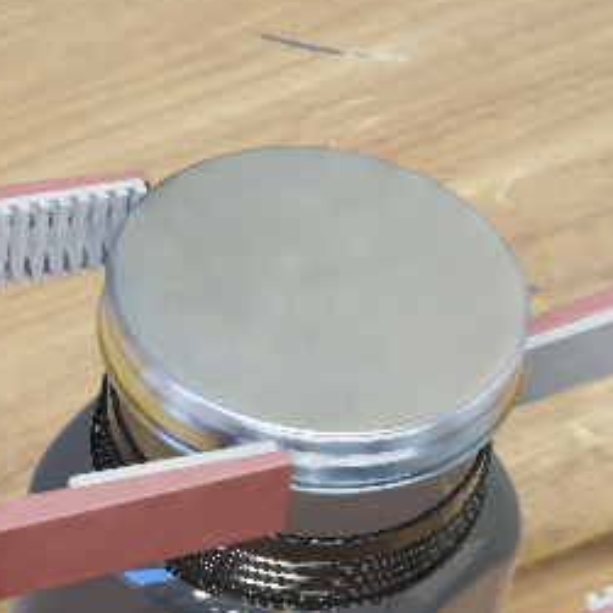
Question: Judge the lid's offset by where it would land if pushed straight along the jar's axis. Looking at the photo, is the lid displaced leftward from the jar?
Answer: Yes
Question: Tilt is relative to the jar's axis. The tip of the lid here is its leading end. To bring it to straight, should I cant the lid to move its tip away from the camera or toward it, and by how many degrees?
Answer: Tip away from the camera, 3.3°
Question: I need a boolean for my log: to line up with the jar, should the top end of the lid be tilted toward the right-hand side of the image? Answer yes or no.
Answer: yes
